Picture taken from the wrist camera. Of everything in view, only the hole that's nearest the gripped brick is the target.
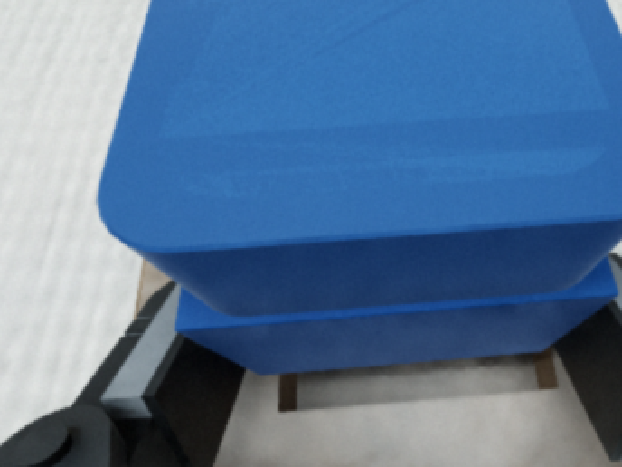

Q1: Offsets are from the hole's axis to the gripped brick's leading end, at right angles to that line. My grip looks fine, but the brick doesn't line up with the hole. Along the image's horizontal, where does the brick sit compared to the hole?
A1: To the left of it.
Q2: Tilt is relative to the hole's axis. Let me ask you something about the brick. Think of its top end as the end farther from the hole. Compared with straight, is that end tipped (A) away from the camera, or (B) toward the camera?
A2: A
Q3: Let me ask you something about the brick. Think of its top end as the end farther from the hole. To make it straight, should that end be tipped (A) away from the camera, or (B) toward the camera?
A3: B
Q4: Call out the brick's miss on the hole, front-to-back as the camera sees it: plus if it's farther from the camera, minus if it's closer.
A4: +7 mm
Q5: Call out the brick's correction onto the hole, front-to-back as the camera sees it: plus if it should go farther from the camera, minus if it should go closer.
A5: -7 mm
